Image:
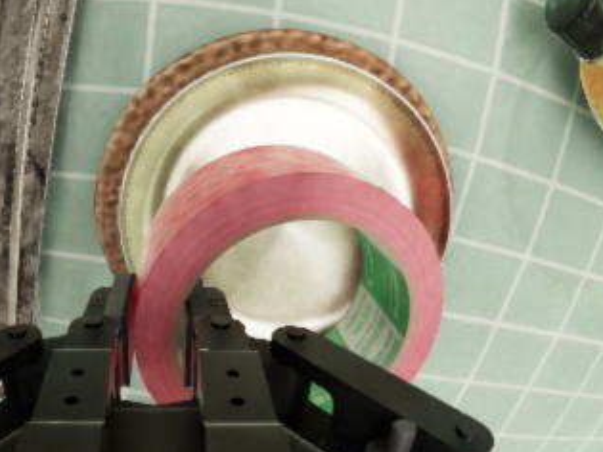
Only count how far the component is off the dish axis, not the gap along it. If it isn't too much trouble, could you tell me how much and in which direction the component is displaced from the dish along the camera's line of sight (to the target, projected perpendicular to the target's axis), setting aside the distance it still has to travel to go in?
11.5 mm away from the camera

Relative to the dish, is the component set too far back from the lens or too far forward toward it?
Too far back from the lens, 11.5 mm.

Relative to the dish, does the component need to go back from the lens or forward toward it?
Forward toward the lens, 11.5 mm.

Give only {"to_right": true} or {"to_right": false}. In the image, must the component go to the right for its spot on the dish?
{"to_right": true}

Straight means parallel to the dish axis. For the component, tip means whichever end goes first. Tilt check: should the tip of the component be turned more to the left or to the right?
right

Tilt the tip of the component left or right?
Right

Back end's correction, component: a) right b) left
b
